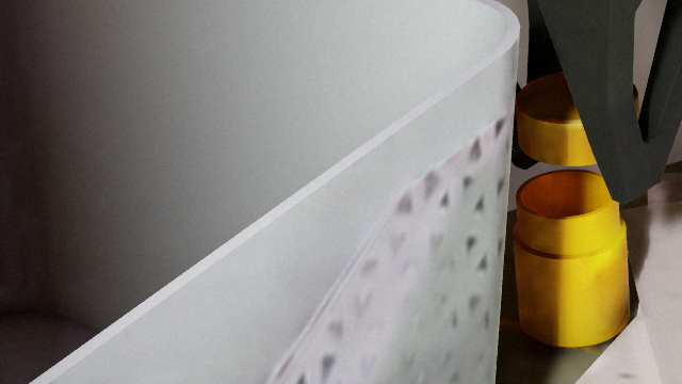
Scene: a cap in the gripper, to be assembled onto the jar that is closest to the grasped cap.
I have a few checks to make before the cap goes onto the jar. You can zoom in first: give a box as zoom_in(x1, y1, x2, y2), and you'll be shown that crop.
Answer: zoom_in(432, 40, 682, 290)
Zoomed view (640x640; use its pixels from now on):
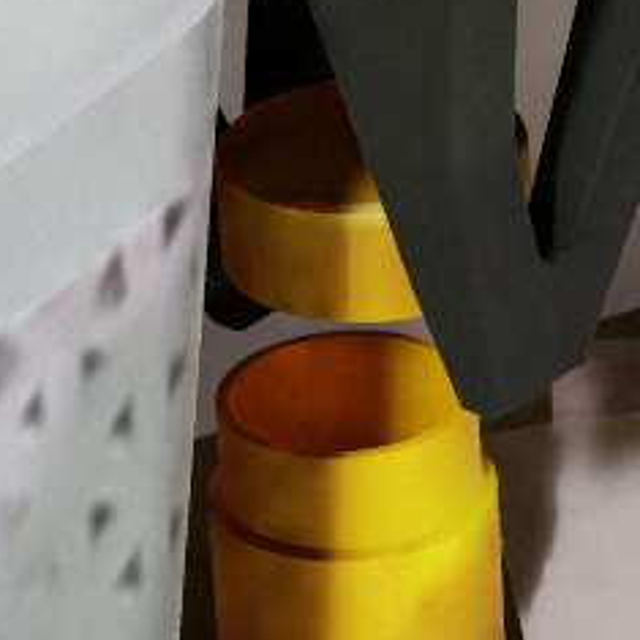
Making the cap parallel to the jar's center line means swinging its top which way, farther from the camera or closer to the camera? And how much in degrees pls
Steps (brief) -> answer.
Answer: If it were straight, the cap would be seen about 63° from end-on
It's seen about 62° from end-on
Its top leans 63 - 62 = 1° closer to the camera, so its lower end points farther from the camera
So: Farther, 1°
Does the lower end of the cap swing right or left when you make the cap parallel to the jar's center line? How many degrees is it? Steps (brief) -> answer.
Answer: Lower end at (377,247)
10 mm back along its center line: (370,149)
If it were straight, that would be at (371,149)
The difference has a component of 1.3 px left
At about 11.09 px/mm, that's 1.3 / 11.09 = 0.1 mm
Its top leans asin(0.1 / 10) = 1° that way, so its lower end points right
So: Left, 1°
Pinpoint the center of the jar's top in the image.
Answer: (345,392)
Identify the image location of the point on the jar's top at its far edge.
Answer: (342,329)
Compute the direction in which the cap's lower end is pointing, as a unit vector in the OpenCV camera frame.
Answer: [0.13, 0.87, 0.48]
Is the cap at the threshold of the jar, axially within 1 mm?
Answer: No
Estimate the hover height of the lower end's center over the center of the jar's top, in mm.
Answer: 15.2 mm
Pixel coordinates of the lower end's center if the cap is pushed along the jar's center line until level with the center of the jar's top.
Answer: (385,391)
